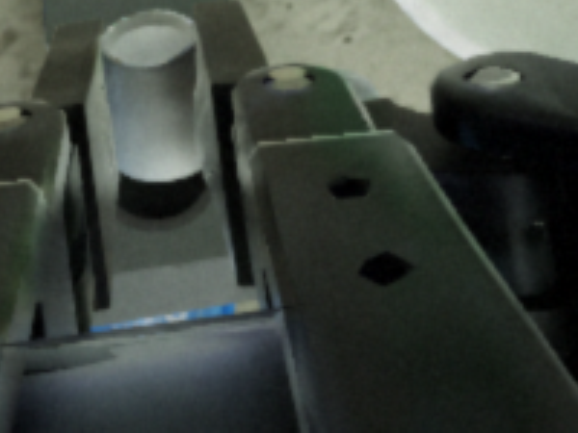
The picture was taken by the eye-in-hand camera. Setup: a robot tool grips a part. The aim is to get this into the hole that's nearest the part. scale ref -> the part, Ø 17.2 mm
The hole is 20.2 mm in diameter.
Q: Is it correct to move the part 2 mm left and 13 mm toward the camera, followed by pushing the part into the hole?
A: Not yet. That move goes the wrong way. Swing the part's tail end 9.1 degrees right and 25.3 degrees toward the camera, pivoting on its leading end. Shift the part 2 mm left and 13 mm away from the camera. Then guide it straight in.
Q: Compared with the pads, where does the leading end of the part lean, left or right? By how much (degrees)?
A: 1.1 degrees right
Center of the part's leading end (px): (165, 142)
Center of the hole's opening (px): (154, 161)
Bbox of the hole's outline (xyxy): [99, 108, 209, 219]
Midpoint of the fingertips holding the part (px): (157, 78)
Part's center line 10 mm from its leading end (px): (156, 83)
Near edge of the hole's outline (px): (152, 220)
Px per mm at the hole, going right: 5.4
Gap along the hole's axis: 33 mm
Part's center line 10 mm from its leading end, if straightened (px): (166, 107)
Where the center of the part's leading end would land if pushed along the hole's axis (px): (162, 236)
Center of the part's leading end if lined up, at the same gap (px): (156, 62)
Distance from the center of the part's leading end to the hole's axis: 13 mm
